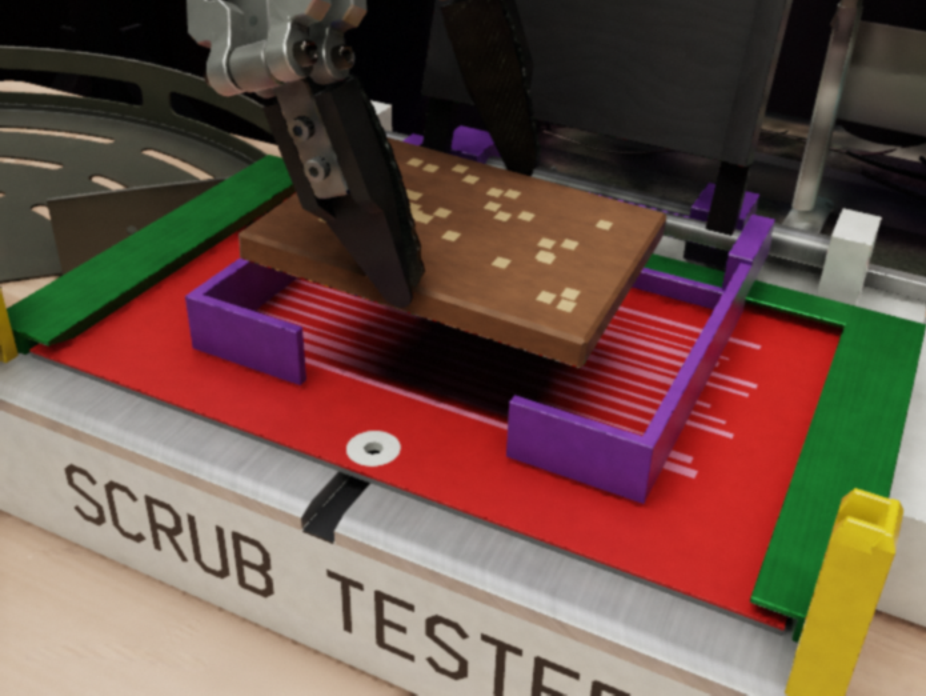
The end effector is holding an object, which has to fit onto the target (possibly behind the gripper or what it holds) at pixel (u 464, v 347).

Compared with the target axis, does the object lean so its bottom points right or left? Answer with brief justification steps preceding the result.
Bottom at (463, 248)
10 mm back along its center line: (465, 219)
If it were straight, that would be at (464, 218)
The difference has a component of 1.9 px right
At about 3.44 px/mm, that's 1.9 / 3.44 = 0.6 mm
Its rear end leans asin(0.6 / 10) = 3° that way, so its bottom points left
Answer: Left

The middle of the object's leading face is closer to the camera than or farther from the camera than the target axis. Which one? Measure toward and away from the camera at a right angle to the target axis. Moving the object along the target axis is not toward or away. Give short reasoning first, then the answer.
Bottom at (463, 248), target at (464, 347)
Gap along the axis ≈ 39.9 mm
Pushed straight on, it lands at (460, 358)
Its miss has a component of 10.9 px closer to the camera
Scale that way ≈ 1.81 px/mm
Offset = 10.9 / 1.81 = 6.0 mm
Answer: Closer

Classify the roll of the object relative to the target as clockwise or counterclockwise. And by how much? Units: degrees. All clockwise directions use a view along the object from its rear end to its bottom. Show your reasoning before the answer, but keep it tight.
Across its bottom, its midline runs from (313, 203) to (626, 297)
Matched to the target, that would run from (317, 200) to (624, 301)
So it's rolled about 3° counterclockwise
Answer: 3 degrees counterclockwise

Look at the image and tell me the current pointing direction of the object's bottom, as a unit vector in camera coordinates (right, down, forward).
[-0.10, 0.83, 0.55]
